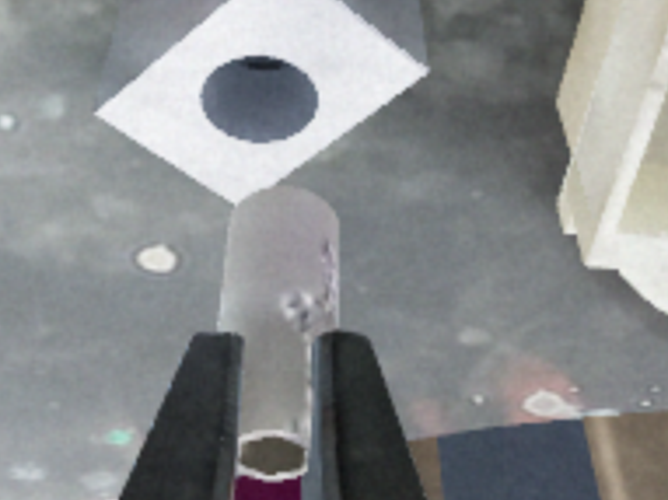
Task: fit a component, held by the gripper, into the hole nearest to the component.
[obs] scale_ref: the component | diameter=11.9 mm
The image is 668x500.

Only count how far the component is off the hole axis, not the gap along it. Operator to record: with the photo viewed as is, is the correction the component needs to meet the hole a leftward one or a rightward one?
Leftward
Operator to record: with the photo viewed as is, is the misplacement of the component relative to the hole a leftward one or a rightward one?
Rightward
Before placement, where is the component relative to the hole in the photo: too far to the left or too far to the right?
It's too far to the right.
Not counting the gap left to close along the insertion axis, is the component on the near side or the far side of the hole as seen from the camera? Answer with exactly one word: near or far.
far
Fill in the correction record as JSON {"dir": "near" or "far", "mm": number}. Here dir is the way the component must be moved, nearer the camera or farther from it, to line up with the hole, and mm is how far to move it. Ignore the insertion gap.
{"dir": "near", "mm": 2}
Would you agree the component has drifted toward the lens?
No
